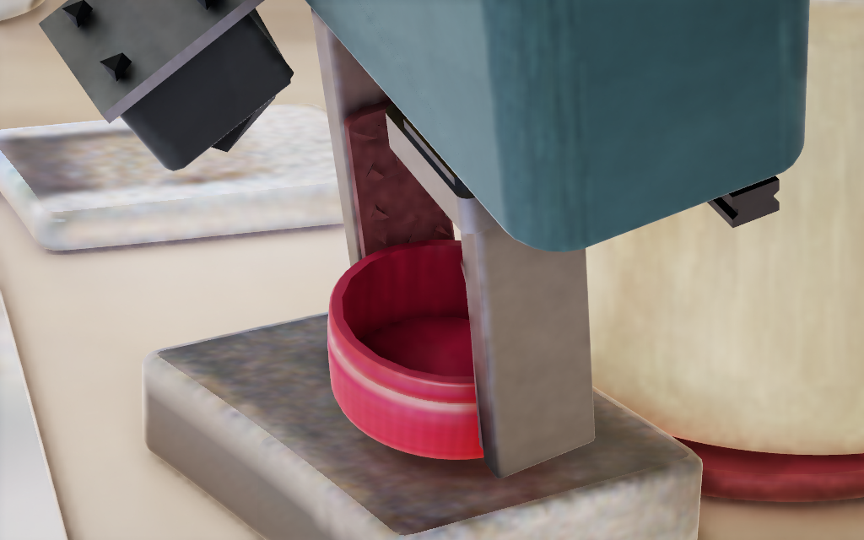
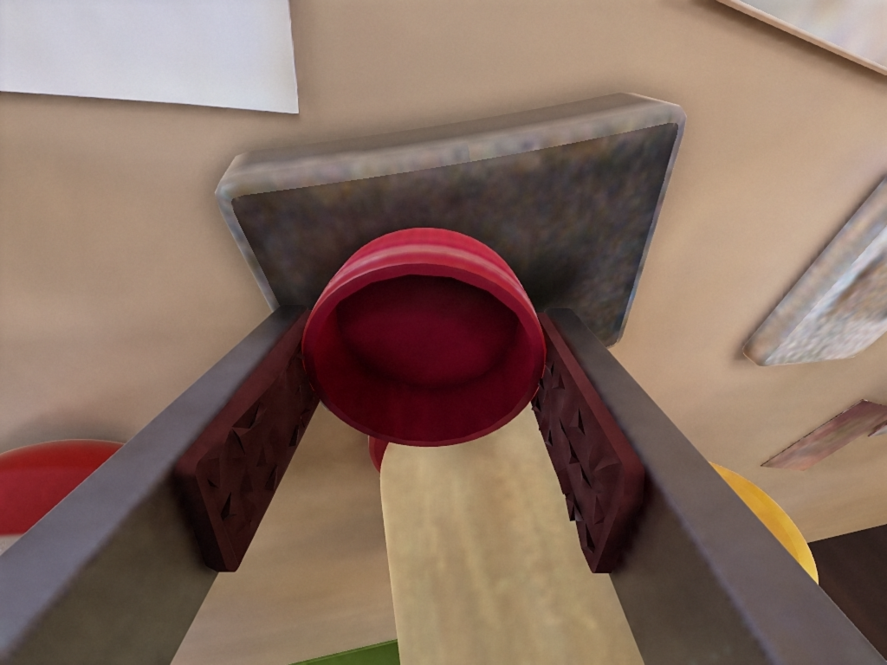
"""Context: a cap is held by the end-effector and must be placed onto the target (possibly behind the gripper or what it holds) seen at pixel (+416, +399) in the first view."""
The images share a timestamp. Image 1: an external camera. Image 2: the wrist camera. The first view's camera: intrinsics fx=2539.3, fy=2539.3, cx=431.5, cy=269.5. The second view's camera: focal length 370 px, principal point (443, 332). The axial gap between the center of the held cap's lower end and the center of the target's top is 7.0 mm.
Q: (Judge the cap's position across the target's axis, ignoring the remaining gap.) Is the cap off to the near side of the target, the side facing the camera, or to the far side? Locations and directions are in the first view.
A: near
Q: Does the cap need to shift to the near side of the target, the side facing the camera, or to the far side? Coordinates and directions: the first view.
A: far
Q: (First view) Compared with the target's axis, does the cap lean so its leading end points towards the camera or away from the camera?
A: away
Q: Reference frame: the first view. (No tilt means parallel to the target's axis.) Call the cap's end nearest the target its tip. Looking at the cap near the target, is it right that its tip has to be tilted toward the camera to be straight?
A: Yes
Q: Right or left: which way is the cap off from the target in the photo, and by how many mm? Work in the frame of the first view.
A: Right, 5.1 mm
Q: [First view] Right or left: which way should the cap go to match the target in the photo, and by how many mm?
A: Left, 5.1 mm
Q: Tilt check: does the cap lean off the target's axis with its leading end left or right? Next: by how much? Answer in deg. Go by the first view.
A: left, 2.2°
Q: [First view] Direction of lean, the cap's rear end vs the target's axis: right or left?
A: right
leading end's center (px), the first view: (446, 391)
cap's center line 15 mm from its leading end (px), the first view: (452, 319)
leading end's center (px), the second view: (428, 316)
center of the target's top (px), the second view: (477, 294)
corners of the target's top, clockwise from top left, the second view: (207, 188), (698, 105), (621, 350), (327, 422)
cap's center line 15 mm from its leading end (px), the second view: (424, 363)
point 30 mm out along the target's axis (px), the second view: (529, 392)
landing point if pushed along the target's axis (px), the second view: (421, 297)
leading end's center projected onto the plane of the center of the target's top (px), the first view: (445, 429)
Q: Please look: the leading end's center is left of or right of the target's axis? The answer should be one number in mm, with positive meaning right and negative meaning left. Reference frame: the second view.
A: -11.7
